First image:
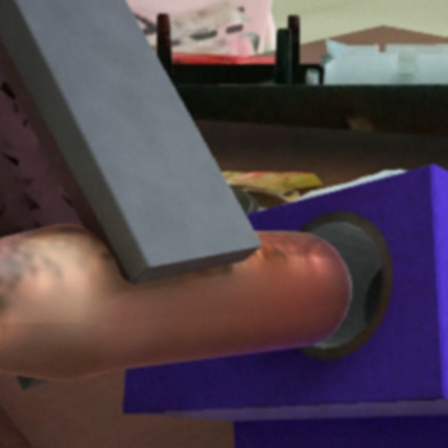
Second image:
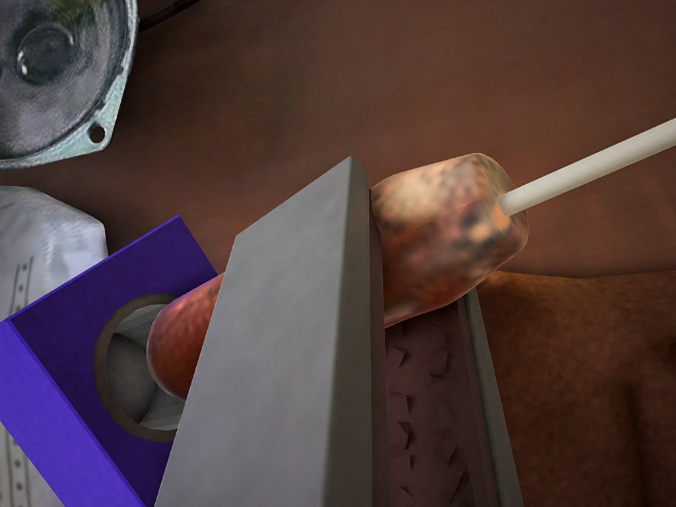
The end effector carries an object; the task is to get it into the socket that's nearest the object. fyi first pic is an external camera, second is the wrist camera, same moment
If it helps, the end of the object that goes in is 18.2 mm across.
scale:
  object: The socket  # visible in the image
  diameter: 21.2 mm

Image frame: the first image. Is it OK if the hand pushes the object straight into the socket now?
Not yet. Tilt the object's back end 11 degrees toward the top of the picture and 6 degrees to the far side, pivoting on its leading end. Then push it straight in.
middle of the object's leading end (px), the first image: (322, 287)
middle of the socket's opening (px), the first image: (329, 283)
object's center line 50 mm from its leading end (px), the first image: (70, 306)
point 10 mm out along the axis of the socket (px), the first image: (291, 272)
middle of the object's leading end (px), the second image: (175, 361)
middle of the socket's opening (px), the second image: (165, 365)
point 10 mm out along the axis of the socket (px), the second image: (196, 356)
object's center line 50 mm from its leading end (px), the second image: (417, 245)
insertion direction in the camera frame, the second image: [-0.67, 0.27, 0.69]
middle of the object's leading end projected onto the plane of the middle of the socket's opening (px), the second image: (170, 363)
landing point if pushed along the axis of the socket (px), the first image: (329, 288)

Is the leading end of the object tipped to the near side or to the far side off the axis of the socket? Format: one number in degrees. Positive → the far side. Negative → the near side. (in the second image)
-11

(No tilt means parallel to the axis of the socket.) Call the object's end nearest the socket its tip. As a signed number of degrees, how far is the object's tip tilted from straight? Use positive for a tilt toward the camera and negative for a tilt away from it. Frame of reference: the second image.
+11°
